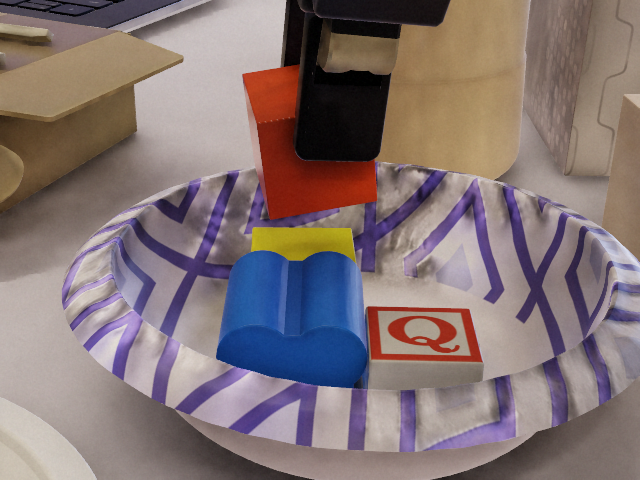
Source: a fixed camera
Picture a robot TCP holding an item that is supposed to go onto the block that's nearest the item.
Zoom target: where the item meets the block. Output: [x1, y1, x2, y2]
[200, 90, 460, 350]
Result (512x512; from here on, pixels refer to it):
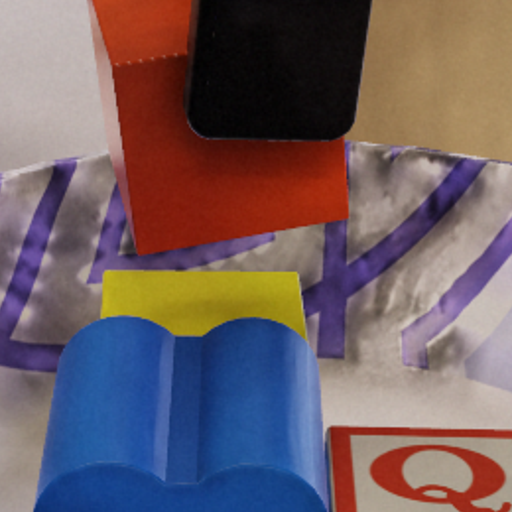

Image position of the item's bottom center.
[224, 182]

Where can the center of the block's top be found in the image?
[203, 312]

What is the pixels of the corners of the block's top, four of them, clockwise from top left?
[102, 268], [299, 269], [312, 360], [97, 359]

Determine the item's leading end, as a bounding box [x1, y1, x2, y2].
[107, 114, 350, 257]

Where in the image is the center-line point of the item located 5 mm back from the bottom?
[221, 152]

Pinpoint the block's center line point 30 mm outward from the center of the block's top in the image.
[206, 114]

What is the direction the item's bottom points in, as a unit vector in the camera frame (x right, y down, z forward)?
[0.09, 0.81, 0.57]

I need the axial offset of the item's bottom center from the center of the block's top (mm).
19.7

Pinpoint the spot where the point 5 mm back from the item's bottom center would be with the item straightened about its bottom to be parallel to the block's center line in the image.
[225, 149]

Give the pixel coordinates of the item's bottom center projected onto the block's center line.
[205, 184]

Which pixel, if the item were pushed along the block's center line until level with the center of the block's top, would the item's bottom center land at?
[221, 310]

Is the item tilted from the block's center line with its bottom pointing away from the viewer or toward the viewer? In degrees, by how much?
9 deg away

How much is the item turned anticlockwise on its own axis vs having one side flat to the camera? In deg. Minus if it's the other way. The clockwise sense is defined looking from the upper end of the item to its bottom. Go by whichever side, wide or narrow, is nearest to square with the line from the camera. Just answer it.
7

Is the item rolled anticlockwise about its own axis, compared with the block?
yes

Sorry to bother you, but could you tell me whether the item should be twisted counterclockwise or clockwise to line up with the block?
Clockwise

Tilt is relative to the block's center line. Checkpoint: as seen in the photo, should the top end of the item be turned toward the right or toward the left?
right

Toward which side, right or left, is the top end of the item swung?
left

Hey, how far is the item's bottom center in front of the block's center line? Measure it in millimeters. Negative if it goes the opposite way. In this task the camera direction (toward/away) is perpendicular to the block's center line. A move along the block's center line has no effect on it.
-0.6

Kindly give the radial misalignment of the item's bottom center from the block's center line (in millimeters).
2.8
